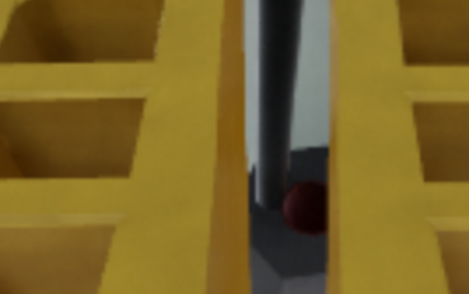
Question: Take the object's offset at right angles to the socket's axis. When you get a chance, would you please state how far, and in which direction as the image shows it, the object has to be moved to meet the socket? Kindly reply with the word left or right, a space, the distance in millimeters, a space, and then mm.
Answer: right 6 mm

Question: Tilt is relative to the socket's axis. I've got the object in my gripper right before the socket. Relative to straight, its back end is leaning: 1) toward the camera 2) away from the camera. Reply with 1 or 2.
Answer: 1

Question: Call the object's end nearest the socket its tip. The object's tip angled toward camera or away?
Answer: away

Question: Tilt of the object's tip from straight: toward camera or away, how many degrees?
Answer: Away, 7°
